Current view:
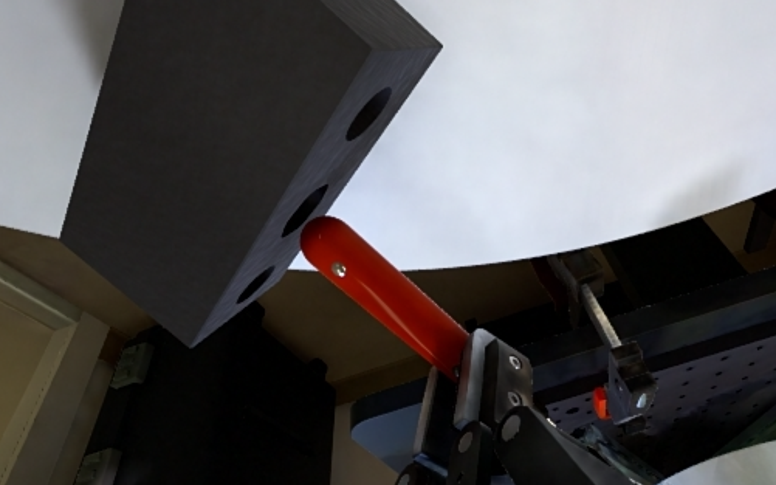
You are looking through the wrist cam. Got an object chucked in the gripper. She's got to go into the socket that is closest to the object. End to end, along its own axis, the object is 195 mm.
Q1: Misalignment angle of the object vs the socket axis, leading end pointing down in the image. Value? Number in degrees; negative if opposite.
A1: 0
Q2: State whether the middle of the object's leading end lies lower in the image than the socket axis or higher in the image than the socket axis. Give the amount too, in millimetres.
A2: Lower, 2.9 mm
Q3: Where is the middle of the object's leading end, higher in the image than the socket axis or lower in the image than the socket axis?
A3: Lower
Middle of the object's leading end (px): (306, 224)
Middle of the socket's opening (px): (304, 211)
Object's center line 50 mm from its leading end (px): (423, 325)
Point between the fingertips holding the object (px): (476, 359)
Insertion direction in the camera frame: [-0.75, -0.66, -0.08]
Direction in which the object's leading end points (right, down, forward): [-0.75, -0.66, -0.09]
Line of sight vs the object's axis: 79°
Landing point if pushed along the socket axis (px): (299, 218)
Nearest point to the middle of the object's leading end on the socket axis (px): (311, 217)
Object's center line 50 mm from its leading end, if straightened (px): (423, 326)
